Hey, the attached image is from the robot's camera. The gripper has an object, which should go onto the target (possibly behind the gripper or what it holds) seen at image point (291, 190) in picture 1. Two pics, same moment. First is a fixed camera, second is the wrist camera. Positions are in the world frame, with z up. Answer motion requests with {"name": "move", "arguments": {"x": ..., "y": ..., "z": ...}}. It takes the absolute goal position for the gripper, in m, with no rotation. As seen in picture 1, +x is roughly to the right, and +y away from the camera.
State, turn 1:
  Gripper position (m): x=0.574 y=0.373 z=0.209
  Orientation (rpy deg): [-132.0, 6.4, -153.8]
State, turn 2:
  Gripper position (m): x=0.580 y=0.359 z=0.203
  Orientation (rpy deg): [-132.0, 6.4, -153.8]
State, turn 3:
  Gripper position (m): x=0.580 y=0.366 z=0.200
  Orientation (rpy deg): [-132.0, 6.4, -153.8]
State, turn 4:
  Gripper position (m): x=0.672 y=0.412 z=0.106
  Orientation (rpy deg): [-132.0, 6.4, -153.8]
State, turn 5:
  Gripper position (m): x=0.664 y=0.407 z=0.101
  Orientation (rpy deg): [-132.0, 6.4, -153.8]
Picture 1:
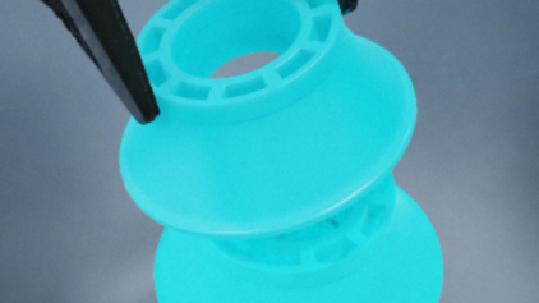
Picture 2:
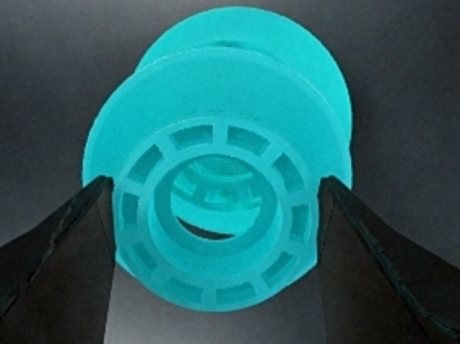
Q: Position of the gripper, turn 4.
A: x=0.672 y=0.412 z=0.106
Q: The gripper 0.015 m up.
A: {"name": "move", "arguments": {"x": 0.664, "y": 0.407, "z": 0.116}}
